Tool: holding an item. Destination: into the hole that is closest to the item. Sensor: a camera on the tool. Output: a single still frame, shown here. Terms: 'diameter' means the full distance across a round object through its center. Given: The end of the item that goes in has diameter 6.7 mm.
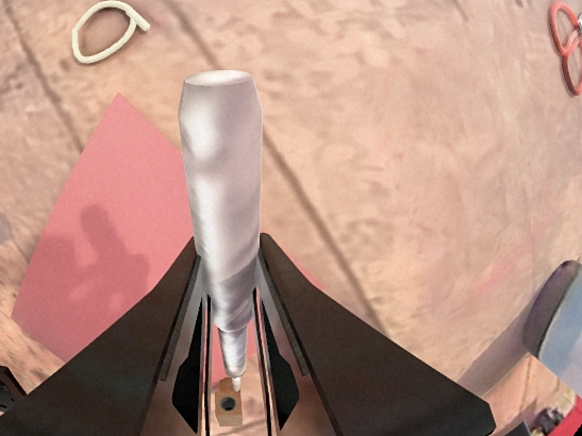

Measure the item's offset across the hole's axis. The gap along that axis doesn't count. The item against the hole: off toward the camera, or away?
away

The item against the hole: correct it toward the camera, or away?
toward the camera

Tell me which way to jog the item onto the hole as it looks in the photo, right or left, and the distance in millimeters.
Left, 6 millimeters

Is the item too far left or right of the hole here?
right

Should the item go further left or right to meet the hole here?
left
